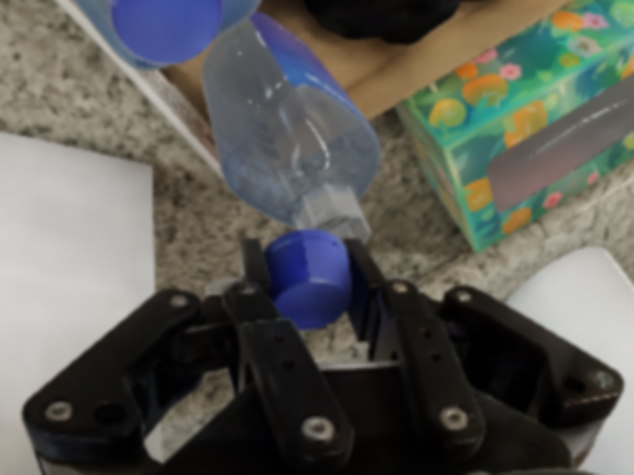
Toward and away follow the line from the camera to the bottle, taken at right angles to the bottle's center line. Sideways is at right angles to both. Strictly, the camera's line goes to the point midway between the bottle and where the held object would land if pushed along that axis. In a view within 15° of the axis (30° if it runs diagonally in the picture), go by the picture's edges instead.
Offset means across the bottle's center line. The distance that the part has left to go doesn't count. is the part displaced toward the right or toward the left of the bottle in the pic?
toward the left

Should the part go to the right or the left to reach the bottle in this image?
The right

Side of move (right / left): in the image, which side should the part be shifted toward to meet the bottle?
Right

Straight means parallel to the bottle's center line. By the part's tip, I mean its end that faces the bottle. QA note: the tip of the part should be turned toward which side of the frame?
Left

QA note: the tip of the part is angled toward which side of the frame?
Right

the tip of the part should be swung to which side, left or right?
left
